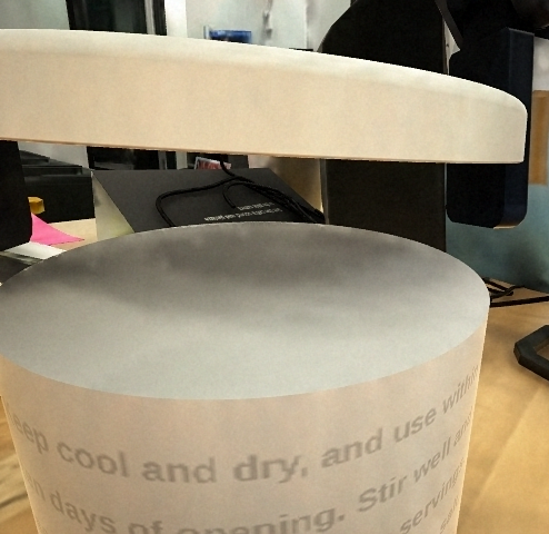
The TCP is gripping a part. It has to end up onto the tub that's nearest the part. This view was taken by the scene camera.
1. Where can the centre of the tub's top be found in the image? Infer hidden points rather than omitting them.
(282, 269)
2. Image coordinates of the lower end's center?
(289, 147)
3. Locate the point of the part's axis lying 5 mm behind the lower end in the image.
(288, 117)
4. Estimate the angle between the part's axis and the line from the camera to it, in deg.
88.6
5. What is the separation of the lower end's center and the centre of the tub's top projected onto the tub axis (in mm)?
20.5
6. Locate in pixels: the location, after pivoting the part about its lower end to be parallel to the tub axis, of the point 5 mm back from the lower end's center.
(289, 117)
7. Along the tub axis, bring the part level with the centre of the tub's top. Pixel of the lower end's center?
(289, 260)
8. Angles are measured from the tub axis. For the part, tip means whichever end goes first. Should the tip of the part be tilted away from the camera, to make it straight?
Yes
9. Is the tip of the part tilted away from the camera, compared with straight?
No
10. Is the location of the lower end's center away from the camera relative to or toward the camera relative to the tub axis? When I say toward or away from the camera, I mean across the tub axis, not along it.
away
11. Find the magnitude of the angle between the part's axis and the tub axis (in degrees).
2.9
